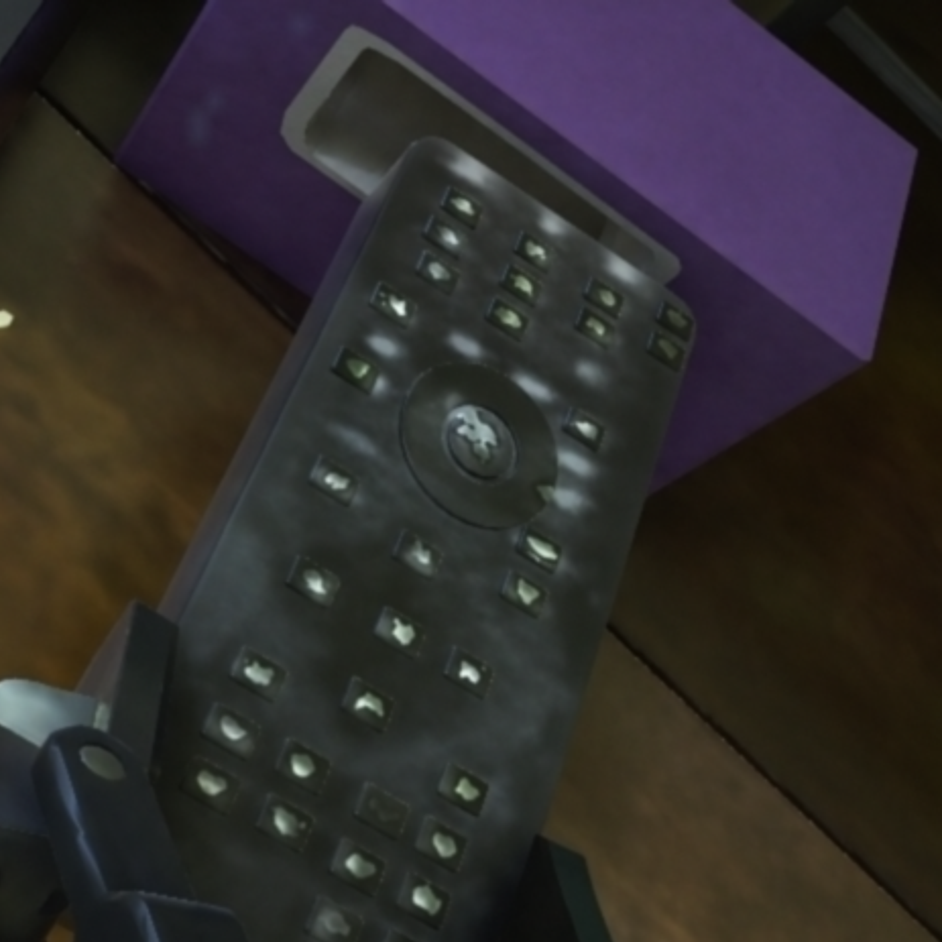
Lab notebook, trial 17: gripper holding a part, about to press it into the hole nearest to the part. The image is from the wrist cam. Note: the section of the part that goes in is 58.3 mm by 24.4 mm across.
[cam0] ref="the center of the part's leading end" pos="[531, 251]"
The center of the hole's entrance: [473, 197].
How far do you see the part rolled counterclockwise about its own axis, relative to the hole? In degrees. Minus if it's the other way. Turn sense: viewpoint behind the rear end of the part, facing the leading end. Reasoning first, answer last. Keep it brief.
Across its leading end, its midline runs from [402, 164] to [656, 335]
Matched to the hole, that would run from [404, 162] to [654, 336]
So it's rolled about 1° counterclockwise
Final answer: 1

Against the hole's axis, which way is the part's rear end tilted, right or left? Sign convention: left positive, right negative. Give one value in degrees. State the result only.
-1

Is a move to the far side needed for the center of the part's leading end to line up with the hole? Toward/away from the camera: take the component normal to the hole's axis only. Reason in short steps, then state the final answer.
Leading end at [531, 251], hole at [473, 197]
Gap along the axis ≈ 10.3 mm
Pushed straight in, it lands at [548, 213]
Its miss has a component of 16.0 px to the near side
Scale that way ≈ 4.23 px/mm
Offset = 16.0 / 4.23 = 3.8 mm
Final answer: Yes

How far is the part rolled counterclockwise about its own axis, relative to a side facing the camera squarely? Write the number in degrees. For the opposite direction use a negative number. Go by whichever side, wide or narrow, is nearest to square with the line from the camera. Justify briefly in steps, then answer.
Across its leading end, its midline runs from [402, 164] to [656, 335]
Square to the camera, that would run from [386, 195] to [680, 308]
So it's rolled about 18° clockwise
Final answer: -18

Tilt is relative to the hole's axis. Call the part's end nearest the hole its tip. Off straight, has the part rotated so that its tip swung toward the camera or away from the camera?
Toward the camera

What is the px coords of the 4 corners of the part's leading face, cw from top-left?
[434, 127], [696, 305], [619, 362], [372, 199]

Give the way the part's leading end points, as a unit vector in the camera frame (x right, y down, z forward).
[0.36, -0.77, 0.52]

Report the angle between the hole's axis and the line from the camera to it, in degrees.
43

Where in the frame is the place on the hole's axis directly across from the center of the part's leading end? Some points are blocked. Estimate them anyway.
[455, 235]
